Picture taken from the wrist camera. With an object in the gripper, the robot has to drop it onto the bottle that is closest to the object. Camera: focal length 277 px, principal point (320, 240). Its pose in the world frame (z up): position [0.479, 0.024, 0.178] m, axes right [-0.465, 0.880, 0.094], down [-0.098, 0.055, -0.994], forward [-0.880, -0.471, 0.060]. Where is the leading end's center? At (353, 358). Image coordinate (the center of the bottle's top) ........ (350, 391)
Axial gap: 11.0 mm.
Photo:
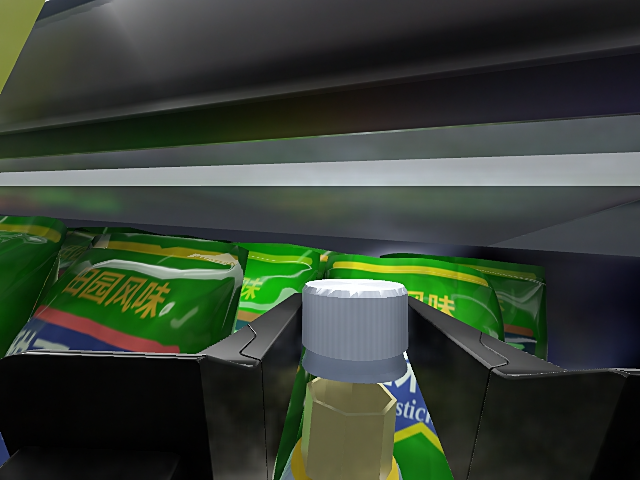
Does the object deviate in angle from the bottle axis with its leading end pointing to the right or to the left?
right
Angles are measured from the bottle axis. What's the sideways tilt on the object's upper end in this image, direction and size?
Left, 5°
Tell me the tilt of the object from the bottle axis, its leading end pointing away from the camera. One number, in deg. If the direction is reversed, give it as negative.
2
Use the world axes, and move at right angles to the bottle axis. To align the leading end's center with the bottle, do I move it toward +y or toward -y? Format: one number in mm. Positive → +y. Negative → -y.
0
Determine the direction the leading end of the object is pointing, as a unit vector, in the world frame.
[-0.06, 0.07, -1.00]
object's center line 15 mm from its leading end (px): (353, 315)
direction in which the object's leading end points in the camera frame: [-0.01, 1.00, -0.04]
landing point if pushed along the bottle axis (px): (351, 390)
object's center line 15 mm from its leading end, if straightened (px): (357, 315)
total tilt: 5°
